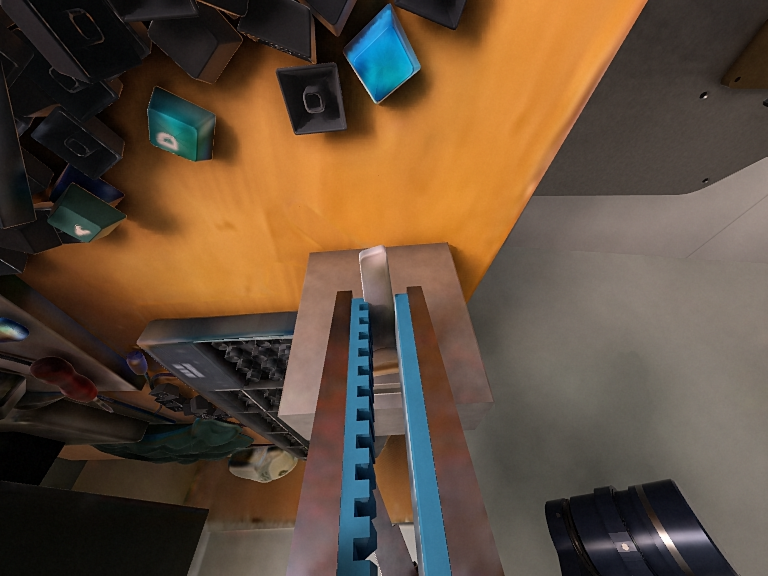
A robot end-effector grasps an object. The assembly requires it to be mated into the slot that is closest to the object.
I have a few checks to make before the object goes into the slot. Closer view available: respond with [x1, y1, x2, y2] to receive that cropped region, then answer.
[270, 200, 520, 450]
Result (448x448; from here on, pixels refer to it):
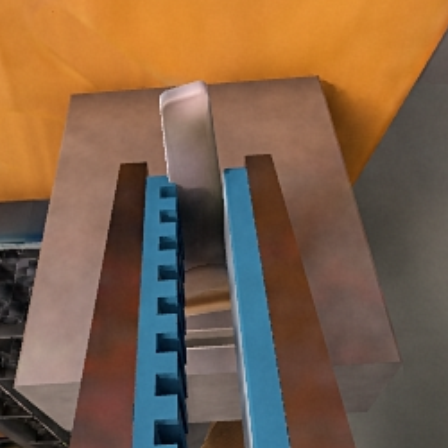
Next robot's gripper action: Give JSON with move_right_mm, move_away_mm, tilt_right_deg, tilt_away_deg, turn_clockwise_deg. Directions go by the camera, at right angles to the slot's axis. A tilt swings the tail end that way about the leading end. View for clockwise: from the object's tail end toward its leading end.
{"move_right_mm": -0.4, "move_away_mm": -5.3, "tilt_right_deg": -1, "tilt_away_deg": 1, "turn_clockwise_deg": 7}
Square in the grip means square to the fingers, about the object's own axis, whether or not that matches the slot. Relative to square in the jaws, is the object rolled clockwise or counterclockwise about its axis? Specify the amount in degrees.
counterclockwise, 6°
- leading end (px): (210, 308)
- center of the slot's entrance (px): (212, 338)
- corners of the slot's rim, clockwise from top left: (153, 334), (270, 326), (272, 342), (153, 350)
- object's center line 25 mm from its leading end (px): (204, 247)
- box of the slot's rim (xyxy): [153, 326, 272, 350]
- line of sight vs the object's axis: 22°
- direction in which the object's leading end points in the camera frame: [0.05, 0.63, 0.77]
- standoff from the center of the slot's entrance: 1.7 mm
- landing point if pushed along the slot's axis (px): (211, 312)
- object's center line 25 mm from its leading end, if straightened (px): (202, 245)
